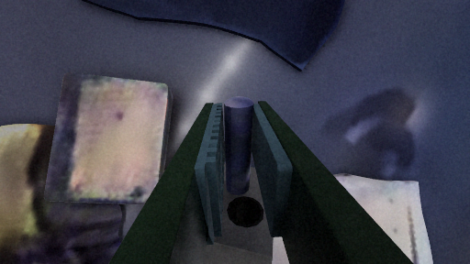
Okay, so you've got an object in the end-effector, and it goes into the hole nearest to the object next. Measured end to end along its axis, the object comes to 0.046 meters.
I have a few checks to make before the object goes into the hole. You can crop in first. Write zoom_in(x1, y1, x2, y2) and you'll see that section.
zoom_in(130, 70, 320, 260)
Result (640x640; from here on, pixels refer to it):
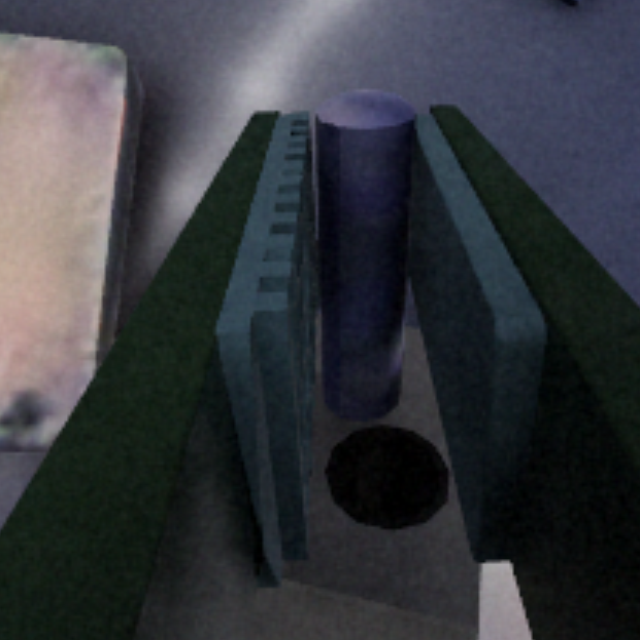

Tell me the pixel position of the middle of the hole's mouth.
(387, 472)

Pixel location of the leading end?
(361, 395)

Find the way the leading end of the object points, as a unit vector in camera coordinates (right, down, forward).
[0.00, 0.90, 0.43]

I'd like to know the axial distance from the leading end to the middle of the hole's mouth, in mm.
14 mm

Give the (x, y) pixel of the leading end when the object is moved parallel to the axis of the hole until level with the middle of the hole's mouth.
(359, 468)

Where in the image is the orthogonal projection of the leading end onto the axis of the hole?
(391, 399)

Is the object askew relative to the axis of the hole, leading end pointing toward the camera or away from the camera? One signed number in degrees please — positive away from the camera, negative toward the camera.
5

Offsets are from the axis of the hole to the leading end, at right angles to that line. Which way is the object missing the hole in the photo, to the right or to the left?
It's missing it to the left.

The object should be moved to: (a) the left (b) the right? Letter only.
b

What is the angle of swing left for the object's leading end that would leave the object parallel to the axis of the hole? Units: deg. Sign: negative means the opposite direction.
1

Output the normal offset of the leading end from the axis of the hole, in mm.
5 mm
